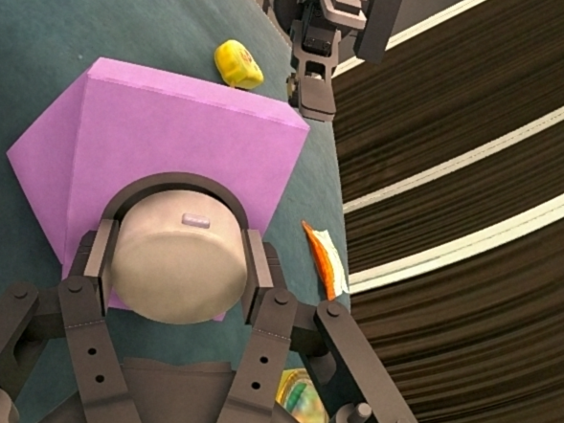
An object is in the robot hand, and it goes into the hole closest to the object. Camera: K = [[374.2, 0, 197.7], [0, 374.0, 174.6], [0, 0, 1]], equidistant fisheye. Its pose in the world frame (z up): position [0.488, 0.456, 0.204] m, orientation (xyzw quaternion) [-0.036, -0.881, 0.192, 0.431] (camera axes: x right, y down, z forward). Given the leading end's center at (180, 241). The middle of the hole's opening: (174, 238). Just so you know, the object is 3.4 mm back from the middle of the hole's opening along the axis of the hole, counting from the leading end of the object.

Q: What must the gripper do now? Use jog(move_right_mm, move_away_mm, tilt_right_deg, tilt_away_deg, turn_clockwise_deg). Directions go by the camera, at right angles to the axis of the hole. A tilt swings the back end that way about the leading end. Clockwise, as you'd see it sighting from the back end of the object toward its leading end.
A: jog(-2.6, 0.8, 4, -1, 0)
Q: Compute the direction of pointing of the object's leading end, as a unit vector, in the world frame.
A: [-0.61, -0.73, -0.31]
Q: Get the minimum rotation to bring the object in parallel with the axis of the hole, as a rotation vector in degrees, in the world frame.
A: [2, -3, 2]
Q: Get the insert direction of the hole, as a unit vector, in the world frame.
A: [-0.57, -0.73, -0.37]
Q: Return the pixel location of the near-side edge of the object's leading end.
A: (176, 189)
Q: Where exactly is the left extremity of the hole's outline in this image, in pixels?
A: (110, 242)
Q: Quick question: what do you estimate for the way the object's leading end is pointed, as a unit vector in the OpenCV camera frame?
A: [-0.02, -0.50, 0.87]
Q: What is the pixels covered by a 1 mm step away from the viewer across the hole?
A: 1.7
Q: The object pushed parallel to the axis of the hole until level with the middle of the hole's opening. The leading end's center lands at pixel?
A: (179, 236)
